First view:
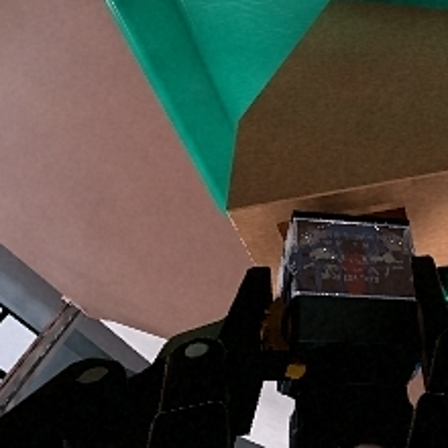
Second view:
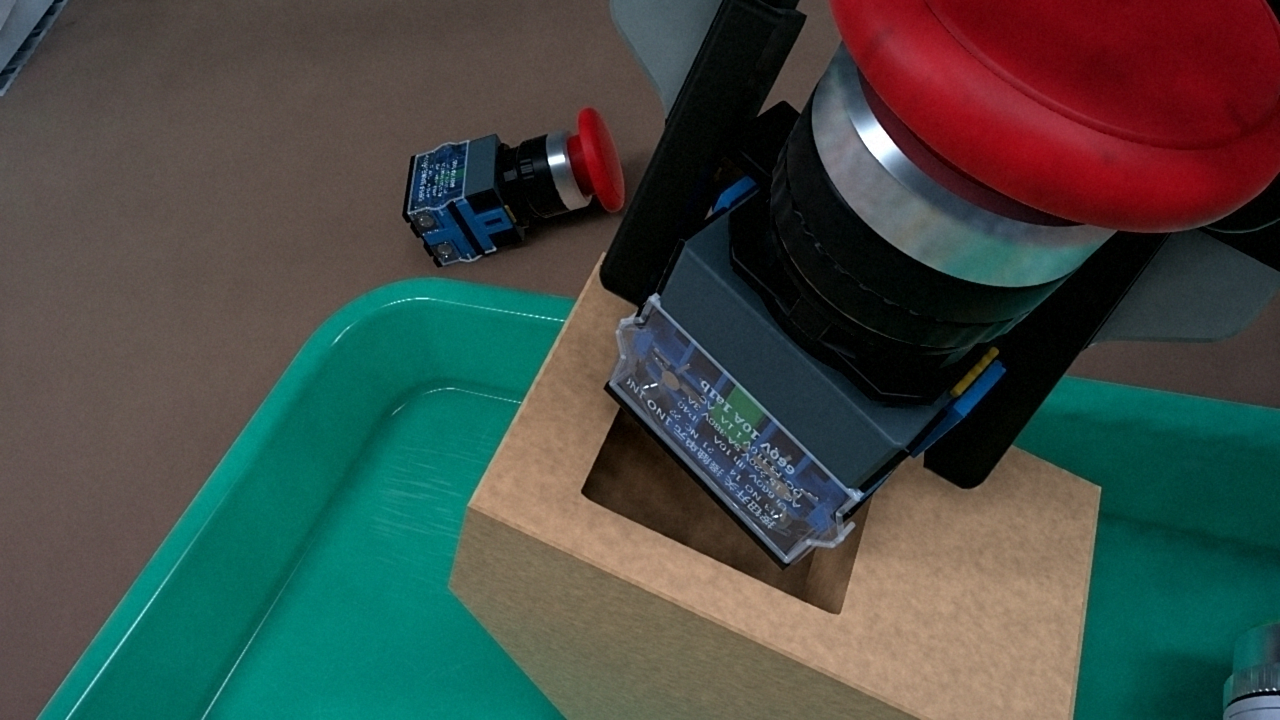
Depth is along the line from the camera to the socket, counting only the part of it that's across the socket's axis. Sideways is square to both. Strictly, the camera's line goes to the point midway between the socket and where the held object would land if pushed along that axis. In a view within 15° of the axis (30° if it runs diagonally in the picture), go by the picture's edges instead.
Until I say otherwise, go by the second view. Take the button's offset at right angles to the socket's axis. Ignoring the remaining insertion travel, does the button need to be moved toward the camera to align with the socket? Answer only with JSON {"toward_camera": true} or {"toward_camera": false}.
{"toward_camera": true}
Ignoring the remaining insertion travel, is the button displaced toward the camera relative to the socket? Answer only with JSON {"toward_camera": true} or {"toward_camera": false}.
{"toward_camera": false}
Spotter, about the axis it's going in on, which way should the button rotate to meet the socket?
Counterclockwise
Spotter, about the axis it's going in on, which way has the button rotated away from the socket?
Clockwise
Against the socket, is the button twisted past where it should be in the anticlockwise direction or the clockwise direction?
clockwise
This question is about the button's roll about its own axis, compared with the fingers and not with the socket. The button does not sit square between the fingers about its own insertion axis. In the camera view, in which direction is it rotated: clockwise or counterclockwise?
Clockwise
